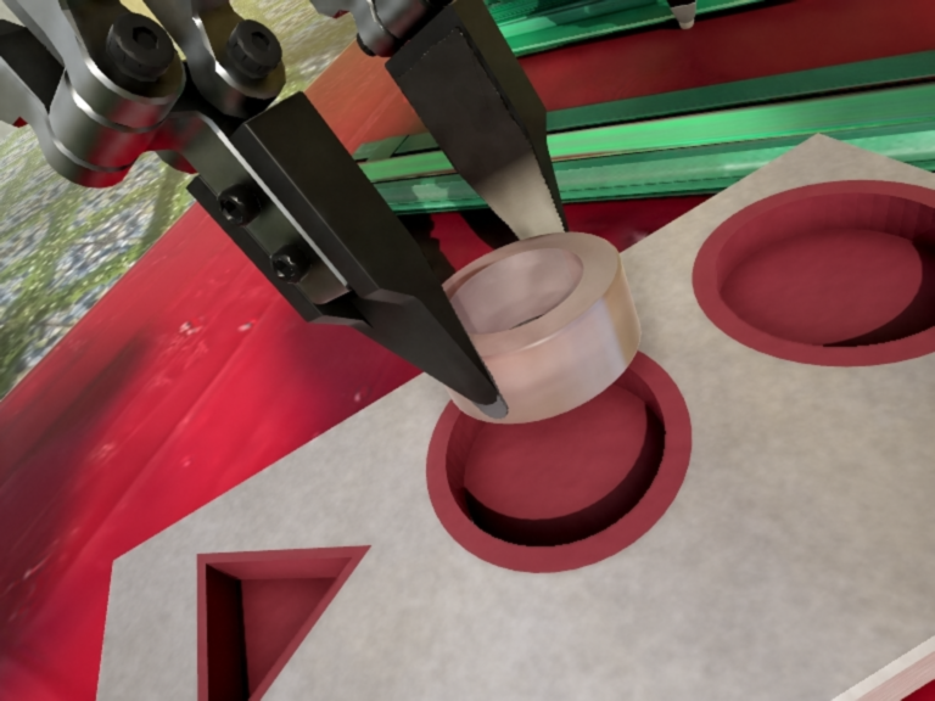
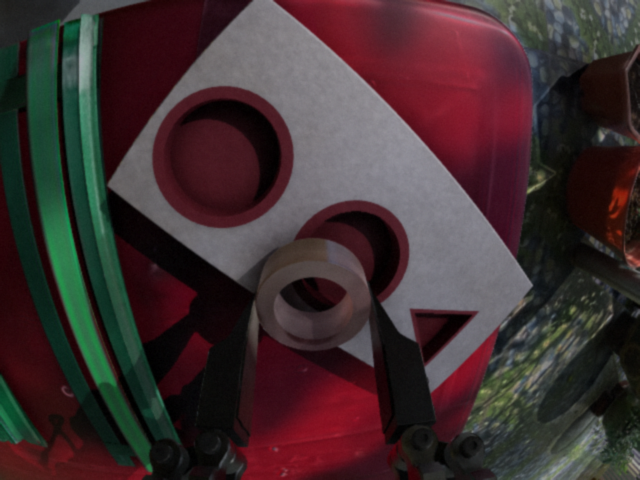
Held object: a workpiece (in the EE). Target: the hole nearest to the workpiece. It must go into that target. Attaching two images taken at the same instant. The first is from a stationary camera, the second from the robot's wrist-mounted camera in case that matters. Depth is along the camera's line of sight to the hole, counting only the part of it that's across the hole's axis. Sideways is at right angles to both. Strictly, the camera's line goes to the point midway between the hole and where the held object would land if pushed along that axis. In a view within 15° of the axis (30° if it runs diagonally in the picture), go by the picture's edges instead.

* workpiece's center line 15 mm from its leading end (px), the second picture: [313, 307]
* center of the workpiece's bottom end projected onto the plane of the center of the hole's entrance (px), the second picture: [311, 279]
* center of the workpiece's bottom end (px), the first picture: [540, 352]
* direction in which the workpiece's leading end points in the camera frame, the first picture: [0.39, 0.76, 0.52]
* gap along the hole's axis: 4.7 mm
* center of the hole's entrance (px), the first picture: [548, 437]
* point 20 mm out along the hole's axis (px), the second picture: [366, 284]

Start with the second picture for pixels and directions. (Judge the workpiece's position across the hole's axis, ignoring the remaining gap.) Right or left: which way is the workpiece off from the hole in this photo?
It's off to the left.

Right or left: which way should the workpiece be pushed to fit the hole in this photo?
It should be pushed to the right.
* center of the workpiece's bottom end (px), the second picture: [313, 284]
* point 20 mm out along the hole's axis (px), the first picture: [515, 375]
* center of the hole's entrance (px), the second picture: [351, 262]

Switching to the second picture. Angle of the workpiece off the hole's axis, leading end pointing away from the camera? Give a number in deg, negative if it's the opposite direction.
-1

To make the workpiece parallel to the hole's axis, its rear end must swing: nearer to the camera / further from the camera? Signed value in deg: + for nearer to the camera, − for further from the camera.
1
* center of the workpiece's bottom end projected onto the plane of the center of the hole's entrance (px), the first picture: [546, 366]

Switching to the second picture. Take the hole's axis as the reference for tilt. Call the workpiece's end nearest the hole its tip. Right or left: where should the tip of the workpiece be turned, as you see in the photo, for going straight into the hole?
left

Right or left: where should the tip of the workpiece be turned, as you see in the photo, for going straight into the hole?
left
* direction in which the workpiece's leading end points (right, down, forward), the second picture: [-0.02, -0.44, 0.90]
